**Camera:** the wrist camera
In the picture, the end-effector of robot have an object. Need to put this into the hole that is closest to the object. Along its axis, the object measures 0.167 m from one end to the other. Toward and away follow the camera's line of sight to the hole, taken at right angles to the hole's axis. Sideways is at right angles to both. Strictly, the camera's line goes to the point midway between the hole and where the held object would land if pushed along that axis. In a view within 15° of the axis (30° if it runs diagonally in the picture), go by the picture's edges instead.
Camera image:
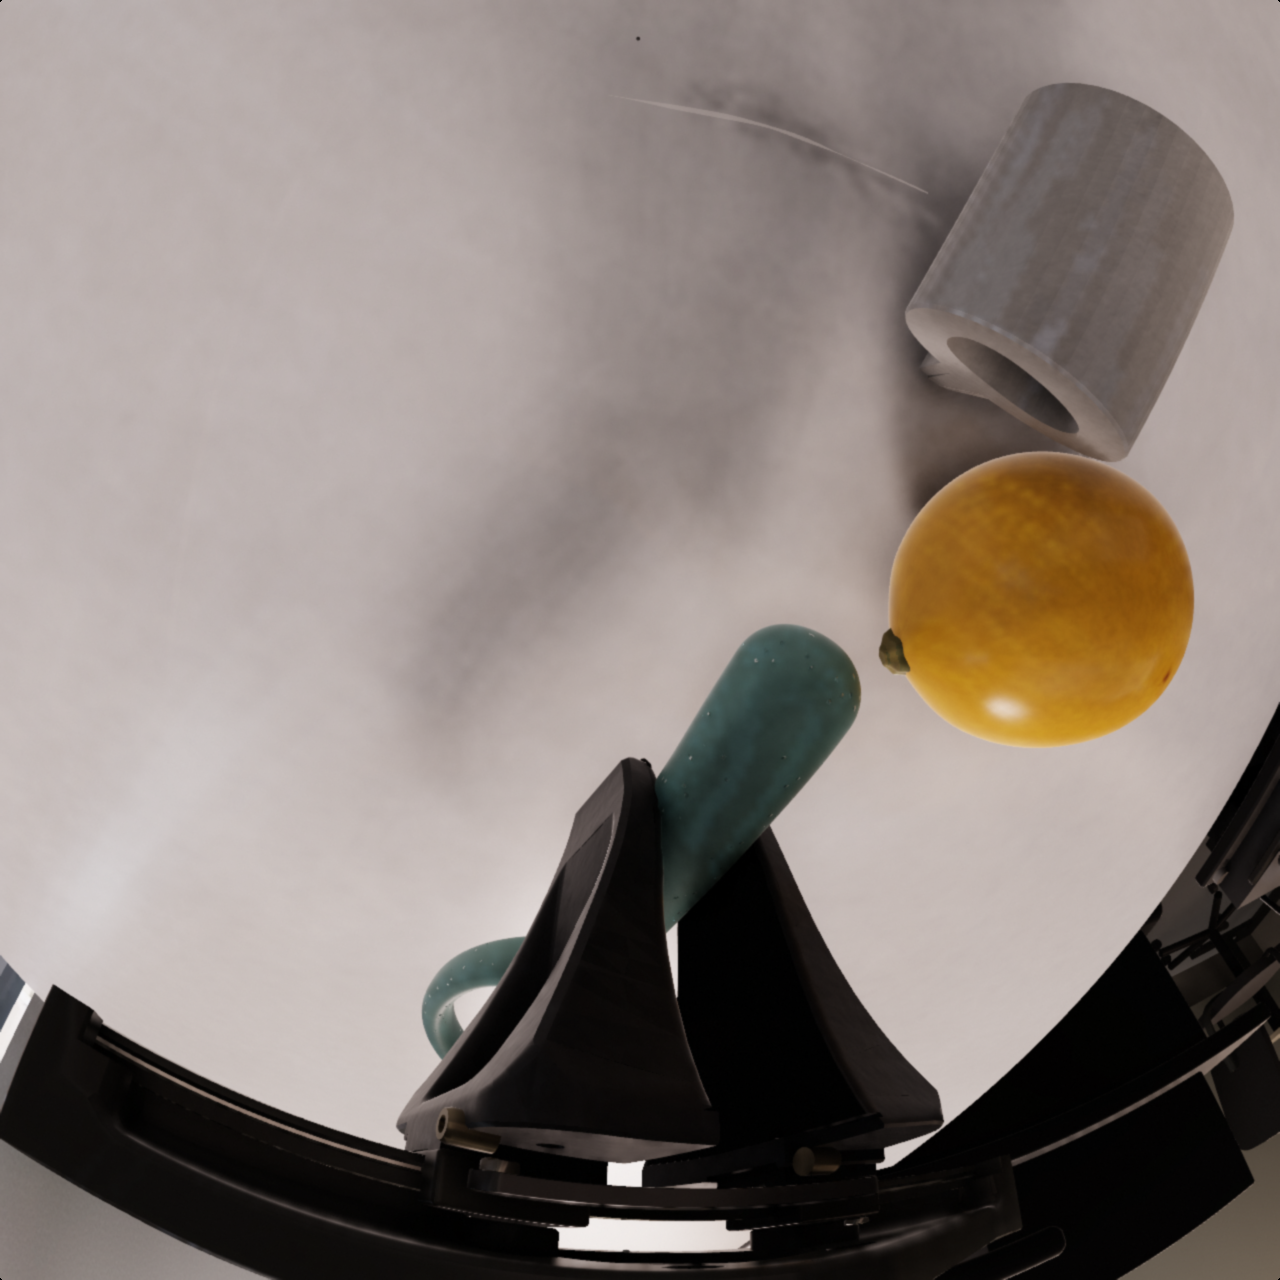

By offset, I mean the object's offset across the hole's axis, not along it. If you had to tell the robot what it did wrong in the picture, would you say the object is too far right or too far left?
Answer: I'd say it's too far left.
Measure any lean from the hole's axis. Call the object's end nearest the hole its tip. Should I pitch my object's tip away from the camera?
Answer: No.
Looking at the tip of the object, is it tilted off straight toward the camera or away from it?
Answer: Away
